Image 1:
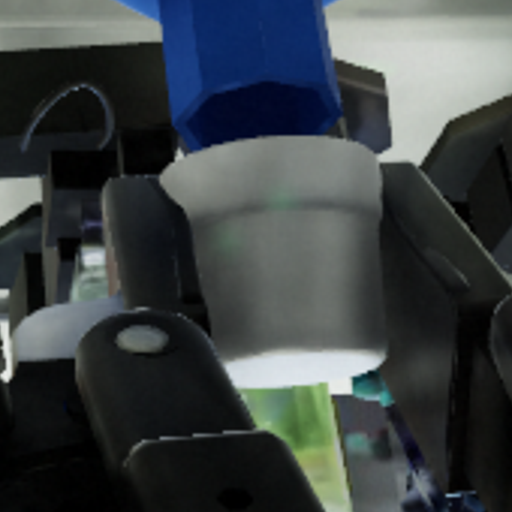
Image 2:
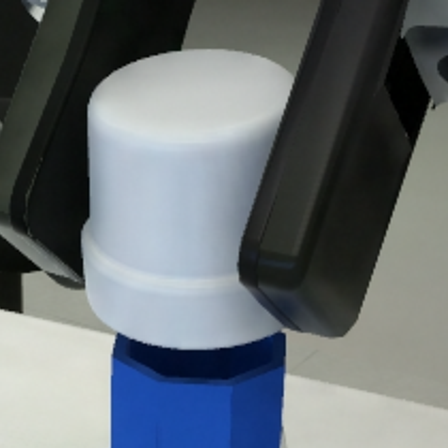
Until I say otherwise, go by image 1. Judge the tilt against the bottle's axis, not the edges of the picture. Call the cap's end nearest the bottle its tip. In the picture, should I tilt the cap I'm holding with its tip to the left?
Yes

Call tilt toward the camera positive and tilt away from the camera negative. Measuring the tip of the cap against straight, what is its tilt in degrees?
+9°

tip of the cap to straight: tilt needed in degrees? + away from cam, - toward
+9°
